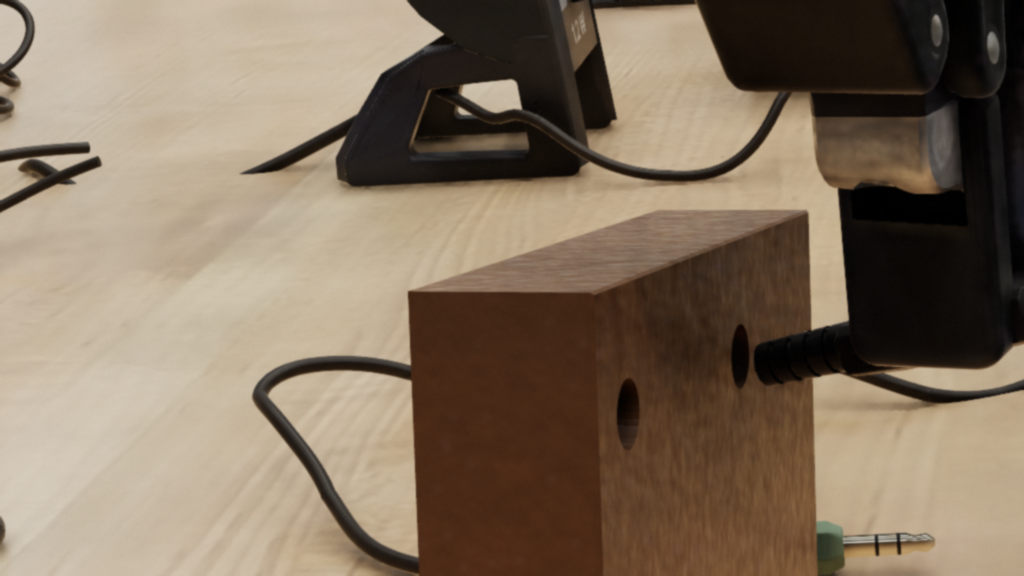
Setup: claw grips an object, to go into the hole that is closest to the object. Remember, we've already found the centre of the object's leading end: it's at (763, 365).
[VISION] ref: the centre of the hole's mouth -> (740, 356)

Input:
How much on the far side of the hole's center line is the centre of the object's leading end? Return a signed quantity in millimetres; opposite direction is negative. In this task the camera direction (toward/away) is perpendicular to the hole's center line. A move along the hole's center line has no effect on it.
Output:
2

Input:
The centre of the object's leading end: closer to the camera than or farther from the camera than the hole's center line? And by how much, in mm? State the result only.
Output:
Farther, 2 mm

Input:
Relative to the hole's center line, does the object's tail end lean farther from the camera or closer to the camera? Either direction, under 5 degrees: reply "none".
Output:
Closer

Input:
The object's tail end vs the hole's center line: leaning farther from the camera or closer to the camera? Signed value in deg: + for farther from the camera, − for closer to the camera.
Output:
-14
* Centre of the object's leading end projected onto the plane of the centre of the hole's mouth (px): (744, 365)
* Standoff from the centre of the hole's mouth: 3 mm
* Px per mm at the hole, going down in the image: 7.0
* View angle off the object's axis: 61 degrees
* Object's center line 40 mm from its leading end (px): (1015, 307)
